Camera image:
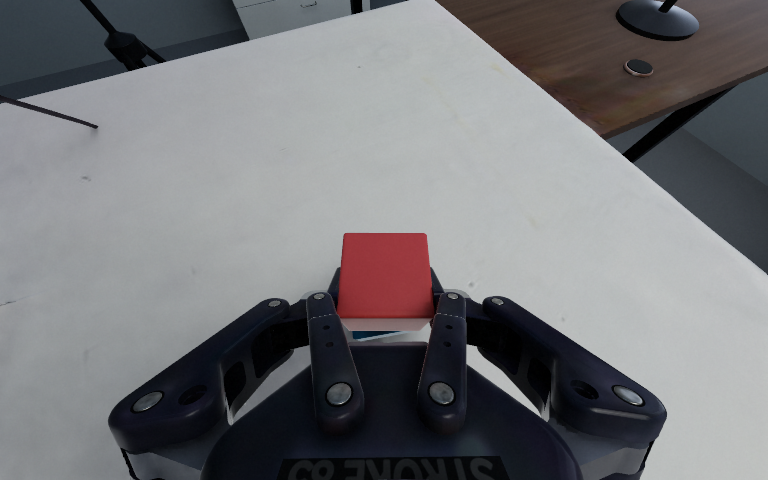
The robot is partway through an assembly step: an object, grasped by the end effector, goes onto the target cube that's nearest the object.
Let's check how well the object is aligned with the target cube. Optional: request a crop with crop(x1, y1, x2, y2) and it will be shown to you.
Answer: crop(290, 240, 450, 400)
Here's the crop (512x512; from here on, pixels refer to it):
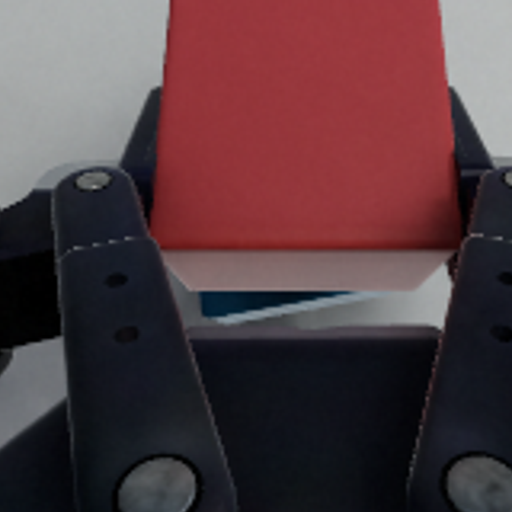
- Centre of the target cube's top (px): [290, 191]
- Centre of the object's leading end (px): [302, 177]
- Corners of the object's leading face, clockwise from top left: [200, 77], [404, 77], [419, 291], [185, 291]
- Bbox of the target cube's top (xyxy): [179, 79, 412, 319]
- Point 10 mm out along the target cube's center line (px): [289, 183]
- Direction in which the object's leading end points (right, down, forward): [-0.01, 0.48, 0.88]
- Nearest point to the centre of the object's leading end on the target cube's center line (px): [289, 180]
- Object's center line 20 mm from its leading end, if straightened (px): [302, 157]
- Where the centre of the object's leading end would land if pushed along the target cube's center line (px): [303, 188]

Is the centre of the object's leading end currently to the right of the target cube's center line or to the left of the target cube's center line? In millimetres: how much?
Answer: 3.1 mm right

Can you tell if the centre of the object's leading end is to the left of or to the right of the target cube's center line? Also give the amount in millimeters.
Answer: 3.1 mm right

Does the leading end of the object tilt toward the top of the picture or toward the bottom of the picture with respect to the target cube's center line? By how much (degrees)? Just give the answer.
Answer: 4° down

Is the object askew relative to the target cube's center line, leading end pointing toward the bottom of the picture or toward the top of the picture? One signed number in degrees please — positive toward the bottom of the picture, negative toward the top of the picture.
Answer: 4

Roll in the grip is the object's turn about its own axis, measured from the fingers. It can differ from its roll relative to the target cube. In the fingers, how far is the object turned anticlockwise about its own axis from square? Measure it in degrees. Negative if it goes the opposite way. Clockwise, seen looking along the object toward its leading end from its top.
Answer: 0

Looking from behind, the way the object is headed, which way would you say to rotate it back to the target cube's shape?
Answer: Counterclockwise.
